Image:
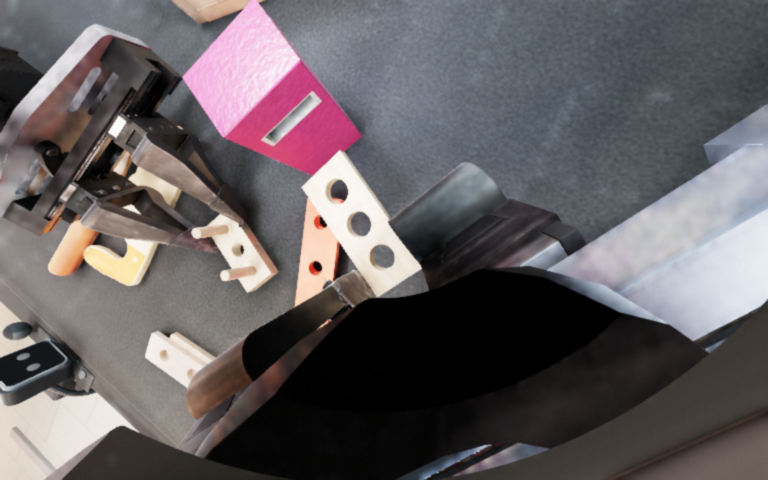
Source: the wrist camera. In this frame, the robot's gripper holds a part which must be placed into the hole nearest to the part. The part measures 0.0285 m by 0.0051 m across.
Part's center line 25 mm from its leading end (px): (350, 209)
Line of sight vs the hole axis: 54°
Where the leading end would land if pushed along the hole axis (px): (286, 118)

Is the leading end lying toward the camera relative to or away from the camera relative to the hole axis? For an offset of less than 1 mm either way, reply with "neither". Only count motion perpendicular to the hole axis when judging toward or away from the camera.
Toward
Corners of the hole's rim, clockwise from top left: (264, 137), (309, 94), (317, 103), (275, 143)
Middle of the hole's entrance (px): (291, 120)
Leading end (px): (322, 169)
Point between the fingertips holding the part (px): (380, 253)

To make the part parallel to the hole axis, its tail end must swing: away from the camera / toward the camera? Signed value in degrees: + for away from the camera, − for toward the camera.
-2

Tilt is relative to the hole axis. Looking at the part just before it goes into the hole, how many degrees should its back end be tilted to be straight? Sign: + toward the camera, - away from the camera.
+2°

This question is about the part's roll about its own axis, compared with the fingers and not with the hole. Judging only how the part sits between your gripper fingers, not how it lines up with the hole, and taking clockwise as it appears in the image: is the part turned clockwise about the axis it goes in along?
No

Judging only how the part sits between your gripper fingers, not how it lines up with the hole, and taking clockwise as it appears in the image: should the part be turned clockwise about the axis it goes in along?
Yes
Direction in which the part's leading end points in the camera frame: [-0.57, -0.82, 0.06]

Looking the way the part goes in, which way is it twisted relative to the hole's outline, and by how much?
Counterclockwise, 8°

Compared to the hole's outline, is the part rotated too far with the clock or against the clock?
against
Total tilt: 2°
